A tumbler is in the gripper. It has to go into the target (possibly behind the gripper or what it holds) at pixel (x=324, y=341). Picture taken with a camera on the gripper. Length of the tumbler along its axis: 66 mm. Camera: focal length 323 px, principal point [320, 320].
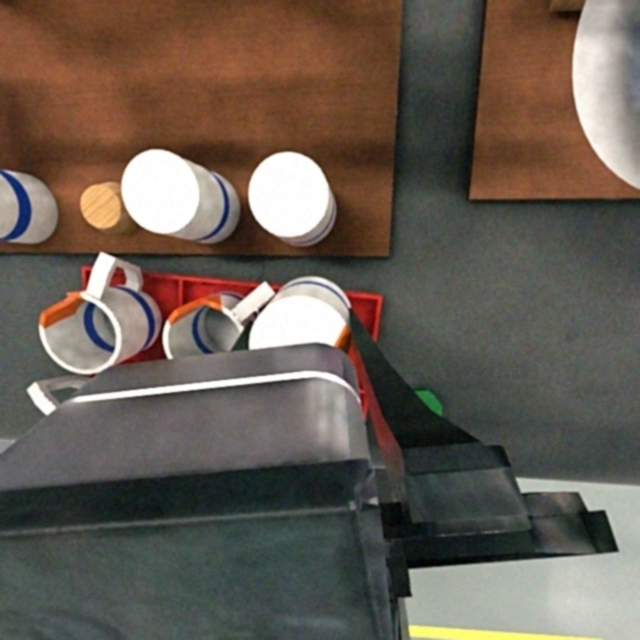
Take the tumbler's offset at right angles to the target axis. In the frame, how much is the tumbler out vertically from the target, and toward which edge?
29 mm, toward the top edge
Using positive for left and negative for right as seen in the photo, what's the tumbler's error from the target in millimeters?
+7 mm
